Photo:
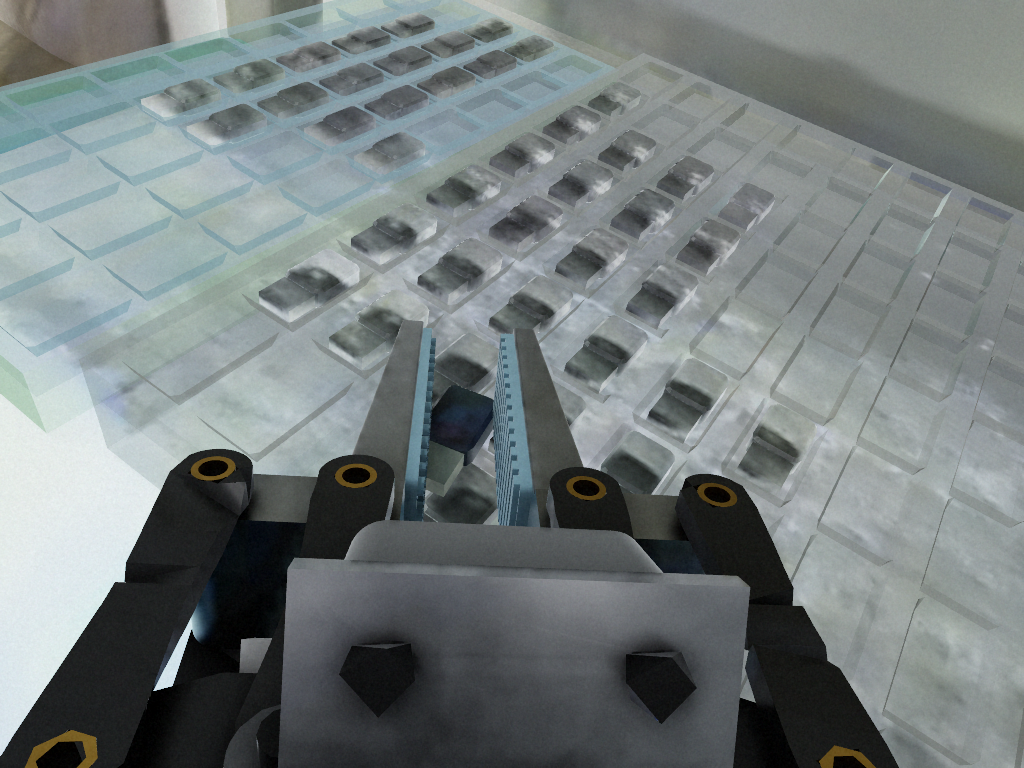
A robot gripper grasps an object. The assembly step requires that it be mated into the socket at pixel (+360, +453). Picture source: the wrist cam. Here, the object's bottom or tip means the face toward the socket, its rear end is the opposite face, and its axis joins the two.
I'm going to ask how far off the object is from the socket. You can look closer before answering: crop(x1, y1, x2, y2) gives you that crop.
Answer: crop(190, 228, 730, 768)
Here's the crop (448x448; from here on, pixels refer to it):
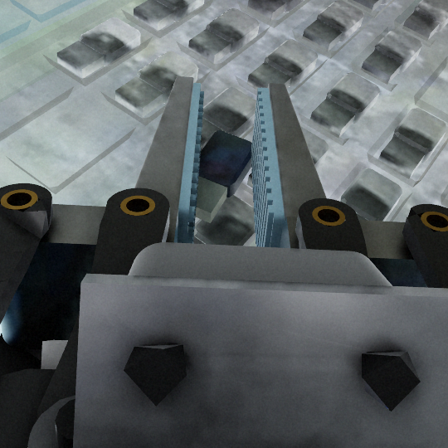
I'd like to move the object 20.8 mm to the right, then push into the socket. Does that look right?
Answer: Not yet. That move goes the wrong way. Swing the object's rear end 4° to the right, pivoting on its bottom. Roll it 11° clockwise, as seen from its rear end. Shift the object 20.8 mm to the left. Then guide it straight in.
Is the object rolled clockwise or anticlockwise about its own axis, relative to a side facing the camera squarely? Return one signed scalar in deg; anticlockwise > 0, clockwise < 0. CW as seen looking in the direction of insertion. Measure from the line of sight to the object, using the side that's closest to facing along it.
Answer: -24
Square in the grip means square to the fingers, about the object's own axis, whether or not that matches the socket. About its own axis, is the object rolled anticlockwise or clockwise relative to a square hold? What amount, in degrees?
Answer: 25° clockwise
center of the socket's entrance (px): (141,186)
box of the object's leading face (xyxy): [174, 145, 254, 225]
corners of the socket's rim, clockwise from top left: (72,204), (155,138), (204,170), (124,242)
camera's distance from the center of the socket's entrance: 19.0 cm
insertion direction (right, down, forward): [-0.16, 0.70, 0.70]
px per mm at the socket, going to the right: 3.5
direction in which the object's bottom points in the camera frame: [-0.10, 0.71, 0.69]
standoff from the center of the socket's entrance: 5.5 mm
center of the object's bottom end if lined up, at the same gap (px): (141,174)
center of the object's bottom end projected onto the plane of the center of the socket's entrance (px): (212,194)
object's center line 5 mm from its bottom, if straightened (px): (216,171)
